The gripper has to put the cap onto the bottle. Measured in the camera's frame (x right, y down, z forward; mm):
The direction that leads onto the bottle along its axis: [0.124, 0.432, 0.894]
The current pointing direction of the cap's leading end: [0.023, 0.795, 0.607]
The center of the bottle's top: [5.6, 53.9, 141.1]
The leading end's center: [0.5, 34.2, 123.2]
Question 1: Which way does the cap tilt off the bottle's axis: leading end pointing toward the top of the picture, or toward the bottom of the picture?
down
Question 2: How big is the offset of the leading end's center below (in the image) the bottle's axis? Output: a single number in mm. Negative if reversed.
-10
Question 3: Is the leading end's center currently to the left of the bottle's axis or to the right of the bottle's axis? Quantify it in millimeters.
left, 2 mm
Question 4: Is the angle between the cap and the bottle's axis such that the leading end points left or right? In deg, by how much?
left, 5 degrees
